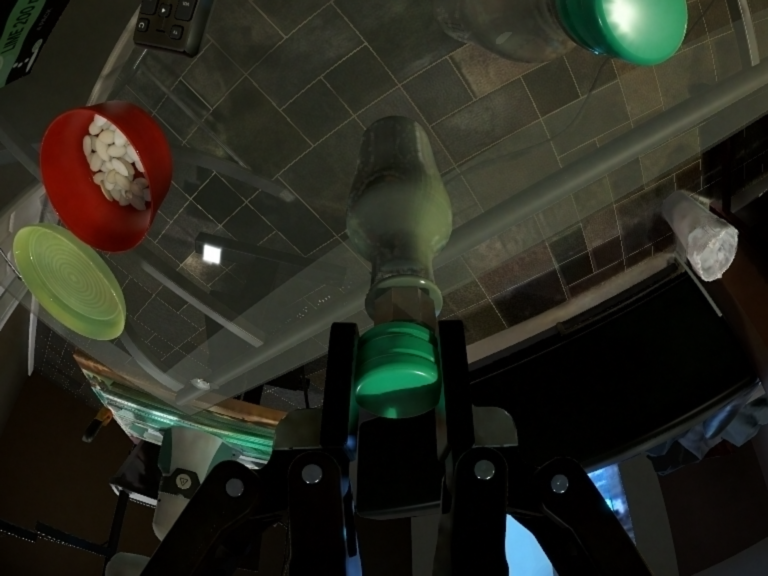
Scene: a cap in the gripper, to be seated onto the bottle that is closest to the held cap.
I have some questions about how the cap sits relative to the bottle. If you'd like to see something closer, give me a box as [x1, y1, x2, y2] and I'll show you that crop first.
[330, 290, 460, 420]
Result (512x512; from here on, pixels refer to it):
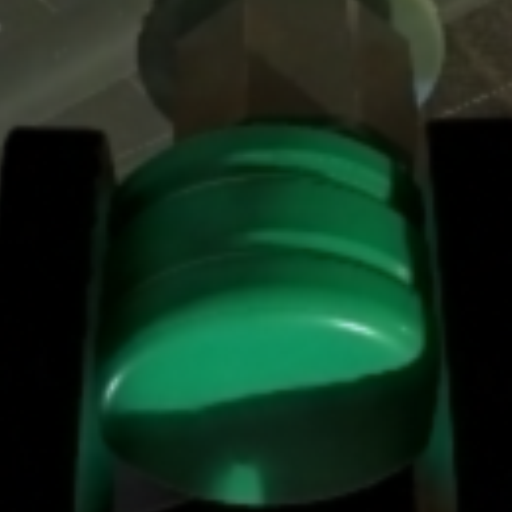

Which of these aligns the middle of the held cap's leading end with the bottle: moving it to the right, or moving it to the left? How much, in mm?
2.5 mm right

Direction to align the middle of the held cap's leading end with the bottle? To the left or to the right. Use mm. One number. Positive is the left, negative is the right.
-2.5

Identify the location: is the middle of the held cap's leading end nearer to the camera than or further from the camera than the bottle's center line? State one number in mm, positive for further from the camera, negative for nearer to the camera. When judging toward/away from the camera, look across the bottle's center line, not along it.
0.3

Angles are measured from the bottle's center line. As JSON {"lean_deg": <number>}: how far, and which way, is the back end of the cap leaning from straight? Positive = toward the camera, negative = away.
{"lean_deg": 5}

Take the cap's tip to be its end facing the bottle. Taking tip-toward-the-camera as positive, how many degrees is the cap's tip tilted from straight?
-5 degrees
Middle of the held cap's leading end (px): (266, 241)
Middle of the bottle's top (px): (297, 197)
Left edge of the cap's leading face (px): (99, 246)
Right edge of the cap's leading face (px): (434, 234)
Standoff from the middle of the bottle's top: 4.1 mm
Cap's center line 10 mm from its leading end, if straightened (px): (269, 352)
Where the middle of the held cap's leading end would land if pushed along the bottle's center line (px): (265, 200)
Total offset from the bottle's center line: 2.5 mm
